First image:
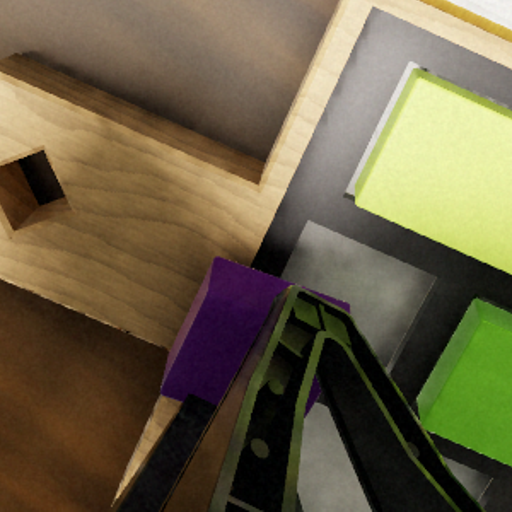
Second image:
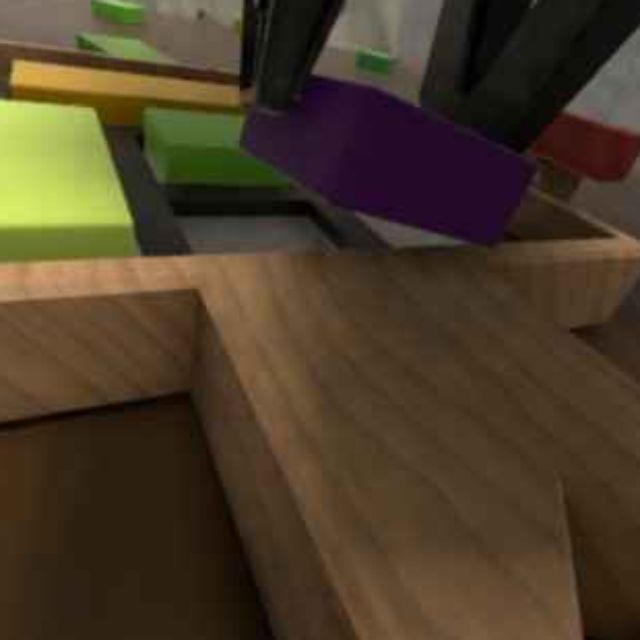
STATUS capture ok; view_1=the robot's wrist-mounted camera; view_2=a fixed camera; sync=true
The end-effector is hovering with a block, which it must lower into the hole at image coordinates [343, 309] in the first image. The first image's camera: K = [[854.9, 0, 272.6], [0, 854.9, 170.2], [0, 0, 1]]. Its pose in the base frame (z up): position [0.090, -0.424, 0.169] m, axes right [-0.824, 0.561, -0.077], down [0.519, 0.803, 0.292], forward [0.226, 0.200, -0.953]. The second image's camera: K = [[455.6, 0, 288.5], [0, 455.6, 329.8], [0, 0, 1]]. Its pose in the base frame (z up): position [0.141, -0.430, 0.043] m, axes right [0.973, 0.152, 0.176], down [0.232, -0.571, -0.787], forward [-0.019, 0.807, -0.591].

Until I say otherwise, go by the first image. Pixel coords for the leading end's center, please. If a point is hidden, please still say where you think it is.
[257, 329]
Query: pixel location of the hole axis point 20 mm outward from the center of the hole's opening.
[344, 358]
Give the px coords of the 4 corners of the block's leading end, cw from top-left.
[215, 253], [352, 302], [294, 397], [167, 354]
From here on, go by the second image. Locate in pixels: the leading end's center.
[359, 197]
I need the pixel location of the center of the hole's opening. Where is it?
[269, 234]
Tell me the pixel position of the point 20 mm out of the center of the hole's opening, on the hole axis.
[290, 110]
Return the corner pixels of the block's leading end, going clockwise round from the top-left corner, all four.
[235, 147], [377, 191], [497, 251], [328, 206]
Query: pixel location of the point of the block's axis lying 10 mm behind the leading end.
[390, 120]
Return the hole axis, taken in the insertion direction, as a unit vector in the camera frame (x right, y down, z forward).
[-0.18, 0.79, 0.59]
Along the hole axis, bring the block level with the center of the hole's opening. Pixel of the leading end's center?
[336, 281]
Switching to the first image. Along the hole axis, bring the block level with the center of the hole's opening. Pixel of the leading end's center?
[263, 298]
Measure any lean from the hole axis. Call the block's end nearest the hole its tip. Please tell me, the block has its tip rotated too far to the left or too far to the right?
Too far to the left.
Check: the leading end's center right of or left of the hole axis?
Left
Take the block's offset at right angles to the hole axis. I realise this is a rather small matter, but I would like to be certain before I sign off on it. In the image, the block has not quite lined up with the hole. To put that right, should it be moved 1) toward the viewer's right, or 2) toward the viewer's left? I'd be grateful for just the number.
1
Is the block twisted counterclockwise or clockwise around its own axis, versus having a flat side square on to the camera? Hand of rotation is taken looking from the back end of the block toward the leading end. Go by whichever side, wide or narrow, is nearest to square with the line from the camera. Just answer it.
Clockwise
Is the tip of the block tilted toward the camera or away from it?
toward
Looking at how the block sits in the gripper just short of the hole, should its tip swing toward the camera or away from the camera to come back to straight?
Its tip should swing 14° away from the camera.
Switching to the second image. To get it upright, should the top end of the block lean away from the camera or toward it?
toward
